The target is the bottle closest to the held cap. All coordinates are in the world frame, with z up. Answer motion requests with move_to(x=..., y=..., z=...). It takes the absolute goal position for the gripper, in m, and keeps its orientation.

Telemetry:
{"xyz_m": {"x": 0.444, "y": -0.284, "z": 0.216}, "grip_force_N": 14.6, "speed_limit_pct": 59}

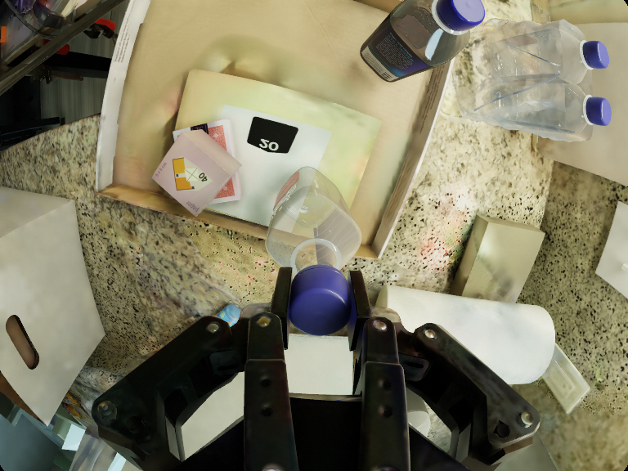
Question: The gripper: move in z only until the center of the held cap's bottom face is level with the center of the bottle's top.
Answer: move_to(x=0.444, y=-0.284, z=0.199)
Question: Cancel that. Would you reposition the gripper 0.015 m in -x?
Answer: move_to(x=0.429, y=-0.284, z=0.216)
